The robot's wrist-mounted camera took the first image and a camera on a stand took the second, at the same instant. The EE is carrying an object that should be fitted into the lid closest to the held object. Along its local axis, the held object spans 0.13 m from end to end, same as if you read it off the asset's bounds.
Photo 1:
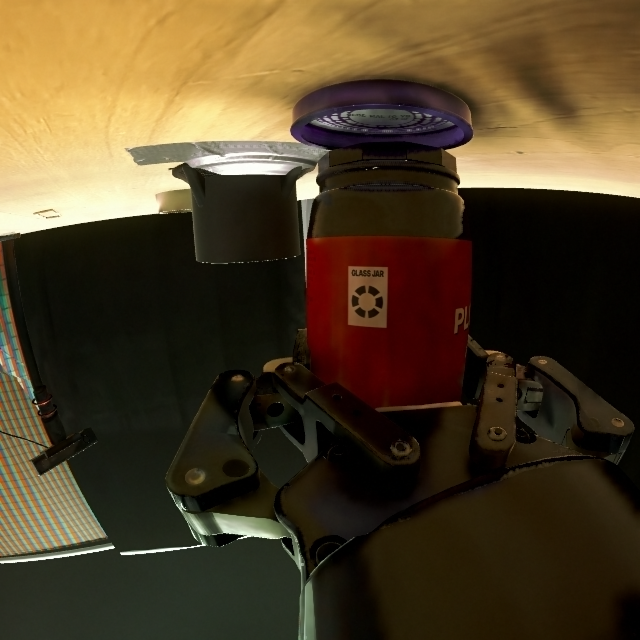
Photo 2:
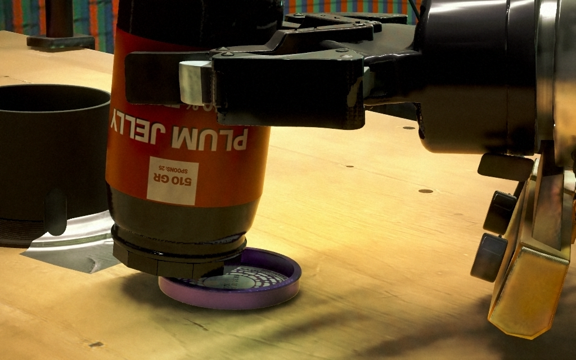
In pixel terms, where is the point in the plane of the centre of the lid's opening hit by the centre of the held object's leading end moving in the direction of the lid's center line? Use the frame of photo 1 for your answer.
[386, 148]
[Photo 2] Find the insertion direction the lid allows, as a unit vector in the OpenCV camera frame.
[-0.03, 0.97, 0.26]
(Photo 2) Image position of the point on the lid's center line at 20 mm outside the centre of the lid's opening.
[230, 226]
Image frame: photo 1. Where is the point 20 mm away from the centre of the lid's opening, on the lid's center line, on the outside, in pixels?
[382, 186]
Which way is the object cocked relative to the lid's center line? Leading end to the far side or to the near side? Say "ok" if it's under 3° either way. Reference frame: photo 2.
ok
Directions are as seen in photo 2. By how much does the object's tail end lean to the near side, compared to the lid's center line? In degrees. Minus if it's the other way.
1.3
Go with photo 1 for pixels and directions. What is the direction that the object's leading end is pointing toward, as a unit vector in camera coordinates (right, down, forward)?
[-0.01, -0.98, -0.21]
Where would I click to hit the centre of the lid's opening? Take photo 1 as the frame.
[381, 134]
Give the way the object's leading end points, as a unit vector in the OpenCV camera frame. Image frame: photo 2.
[-0.12, 0.96, 0.27]
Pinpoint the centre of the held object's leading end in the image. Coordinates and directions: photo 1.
[387, 160]
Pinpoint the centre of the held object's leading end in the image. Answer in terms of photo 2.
[177, 256]
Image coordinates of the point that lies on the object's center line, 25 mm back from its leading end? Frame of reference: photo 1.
[388, 215]
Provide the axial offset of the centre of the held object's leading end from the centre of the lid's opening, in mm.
5.6 mm
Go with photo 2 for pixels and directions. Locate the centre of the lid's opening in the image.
[229, 267]
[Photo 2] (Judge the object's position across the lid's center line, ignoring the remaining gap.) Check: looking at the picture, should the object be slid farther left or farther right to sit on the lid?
Farther right
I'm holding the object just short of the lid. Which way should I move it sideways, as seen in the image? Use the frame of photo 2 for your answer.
Right.
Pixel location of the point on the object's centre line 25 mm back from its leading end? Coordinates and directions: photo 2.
[182, 204]
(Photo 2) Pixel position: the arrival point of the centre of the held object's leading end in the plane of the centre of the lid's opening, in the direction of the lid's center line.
[177, 267]
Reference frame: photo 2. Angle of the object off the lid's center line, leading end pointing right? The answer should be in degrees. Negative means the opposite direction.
-4.9
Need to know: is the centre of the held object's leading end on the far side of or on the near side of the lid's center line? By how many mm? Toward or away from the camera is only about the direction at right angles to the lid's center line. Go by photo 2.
near side, 0.3 mm
